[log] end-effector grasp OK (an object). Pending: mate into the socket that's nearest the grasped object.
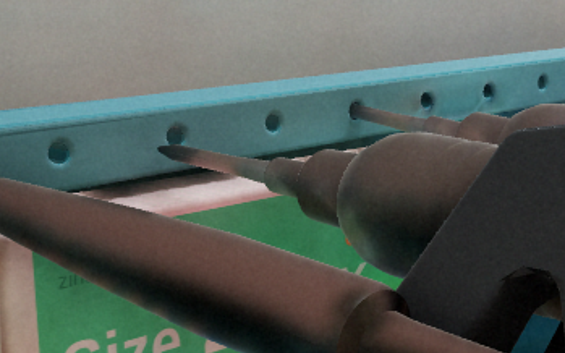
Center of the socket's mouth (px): (176, 136)
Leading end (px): (159, 148)
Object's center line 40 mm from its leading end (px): (407, 203)
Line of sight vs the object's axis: 36°
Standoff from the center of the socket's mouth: 1.3 mm
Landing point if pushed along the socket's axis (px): (153, 147)
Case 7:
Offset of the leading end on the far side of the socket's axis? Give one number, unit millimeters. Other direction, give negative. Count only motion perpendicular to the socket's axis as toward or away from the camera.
-3.0
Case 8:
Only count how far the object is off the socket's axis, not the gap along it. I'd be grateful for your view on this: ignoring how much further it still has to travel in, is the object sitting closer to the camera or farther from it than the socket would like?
closer
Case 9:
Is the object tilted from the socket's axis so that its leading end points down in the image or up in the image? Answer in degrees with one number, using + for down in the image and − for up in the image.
-1
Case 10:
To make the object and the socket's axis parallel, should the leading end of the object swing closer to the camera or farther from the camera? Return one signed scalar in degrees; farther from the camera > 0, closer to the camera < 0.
0
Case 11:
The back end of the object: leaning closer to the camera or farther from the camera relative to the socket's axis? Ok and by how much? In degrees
0°
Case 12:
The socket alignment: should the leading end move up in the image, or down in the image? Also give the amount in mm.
Up, 1.8 mm
